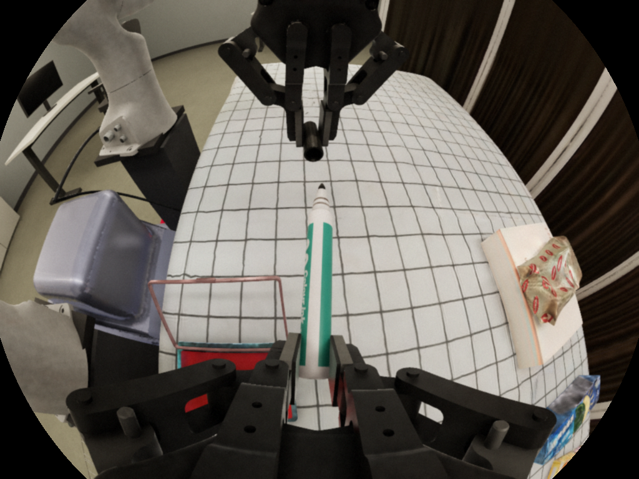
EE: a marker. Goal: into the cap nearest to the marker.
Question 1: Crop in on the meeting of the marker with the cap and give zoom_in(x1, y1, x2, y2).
zoom_in(270, 120, 370, 220)
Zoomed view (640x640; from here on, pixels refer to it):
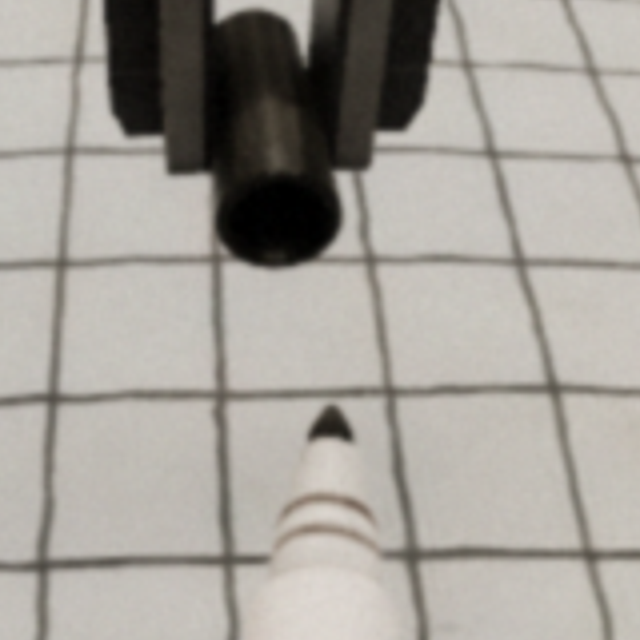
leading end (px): (332, 407)
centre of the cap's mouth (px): (279, 223)
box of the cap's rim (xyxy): [228, 183, 330, 261]
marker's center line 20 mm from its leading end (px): (326, 537)
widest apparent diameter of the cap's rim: 103 px
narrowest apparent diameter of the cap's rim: 78 px
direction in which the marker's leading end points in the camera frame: [0.04, -0.86, 0.51]
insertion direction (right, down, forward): [-0.11, -0.86, 0.50]
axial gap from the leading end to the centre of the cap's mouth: 25.9 mm
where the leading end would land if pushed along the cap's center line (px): (308, 267)
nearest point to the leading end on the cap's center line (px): (301, 363)
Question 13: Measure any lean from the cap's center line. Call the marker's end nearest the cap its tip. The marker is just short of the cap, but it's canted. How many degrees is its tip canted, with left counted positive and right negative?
-8°
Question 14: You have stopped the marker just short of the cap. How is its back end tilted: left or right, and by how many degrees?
Left, 8°
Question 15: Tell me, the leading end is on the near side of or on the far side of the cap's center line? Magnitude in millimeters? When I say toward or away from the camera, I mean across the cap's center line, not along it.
far side, 8.1 mm
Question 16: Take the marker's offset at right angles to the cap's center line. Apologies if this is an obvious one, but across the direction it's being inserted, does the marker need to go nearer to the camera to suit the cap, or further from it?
nearer
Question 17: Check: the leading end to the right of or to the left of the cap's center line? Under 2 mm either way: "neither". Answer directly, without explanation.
right
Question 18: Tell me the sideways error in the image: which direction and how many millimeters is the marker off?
Right, 2.7 mm
